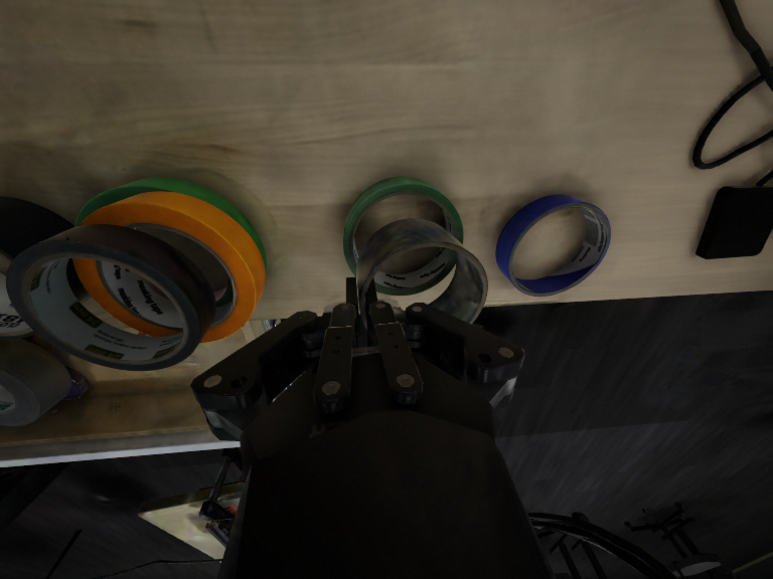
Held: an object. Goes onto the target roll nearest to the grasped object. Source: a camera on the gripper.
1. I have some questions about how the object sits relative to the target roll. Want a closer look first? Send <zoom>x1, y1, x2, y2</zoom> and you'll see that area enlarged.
<zoom>320, 140, 550, 370</zoom>
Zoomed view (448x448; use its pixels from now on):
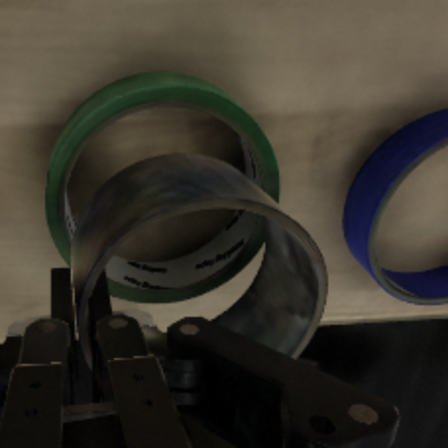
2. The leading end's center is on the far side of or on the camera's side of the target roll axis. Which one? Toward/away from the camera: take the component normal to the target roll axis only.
Far side
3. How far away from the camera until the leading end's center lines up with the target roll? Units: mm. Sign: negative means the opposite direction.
-16.1
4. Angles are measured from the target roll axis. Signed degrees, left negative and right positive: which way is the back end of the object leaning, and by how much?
+4°
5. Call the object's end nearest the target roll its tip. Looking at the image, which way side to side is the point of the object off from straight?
Left
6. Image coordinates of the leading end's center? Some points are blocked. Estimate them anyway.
(171, 252)
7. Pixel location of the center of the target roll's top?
(164, 207)
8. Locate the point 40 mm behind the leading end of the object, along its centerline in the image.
(196, 304)
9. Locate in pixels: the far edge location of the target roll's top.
(193, 299)
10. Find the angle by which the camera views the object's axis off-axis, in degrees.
29°
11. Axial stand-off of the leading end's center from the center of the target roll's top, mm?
6.7 mm
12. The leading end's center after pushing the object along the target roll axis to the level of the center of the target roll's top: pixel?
(168, 244)
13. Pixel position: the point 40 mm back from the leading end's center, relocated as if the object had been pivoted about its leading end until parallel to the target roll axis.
(189, 309)
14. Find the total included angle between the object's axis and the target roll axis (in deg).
4°
